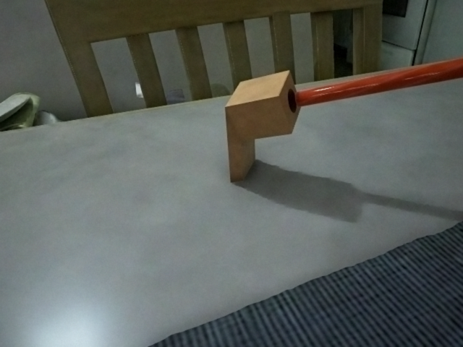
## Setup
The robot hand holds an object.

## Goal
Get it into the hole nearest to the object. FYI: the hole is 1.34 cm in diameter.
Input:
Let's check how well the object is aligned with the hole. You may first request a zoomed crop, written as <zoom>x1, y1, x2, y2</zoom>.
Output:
<zoom>260, 50, 360, 150</zoom>
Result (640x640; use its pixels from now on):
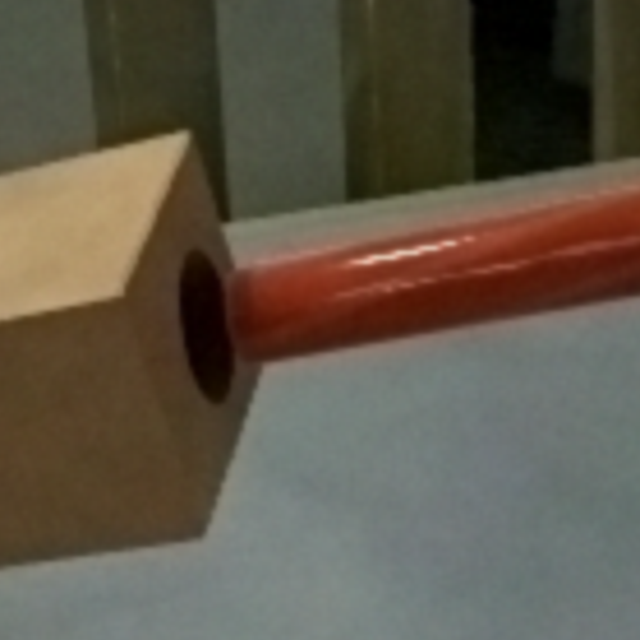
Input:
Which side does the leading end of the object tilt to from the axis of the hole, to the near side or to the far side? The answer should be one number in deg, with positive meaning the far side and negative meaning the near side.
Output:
-1
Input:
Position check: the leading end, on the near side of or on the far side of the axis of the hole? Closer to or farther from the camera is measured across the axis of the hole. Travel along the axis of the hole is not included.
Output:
Far side
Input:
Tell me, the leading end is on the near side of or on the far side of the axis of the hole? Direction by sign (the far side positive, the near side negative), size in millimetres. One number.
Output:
3.7
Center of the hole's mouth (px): (207, 327)
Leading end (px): (239, 318)
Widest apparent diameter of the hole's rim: 158 px
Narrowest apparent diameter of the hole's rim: 50 px
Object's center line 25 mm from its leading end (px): (533, 261)
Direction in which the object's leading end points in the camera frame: [-0.88, 0.08, 0.47]
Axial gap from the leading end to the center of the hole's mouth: 1.8 mm
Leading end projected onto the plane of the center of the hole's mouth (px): (220, 321)
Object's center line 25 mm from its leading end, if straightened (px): (532, 260)
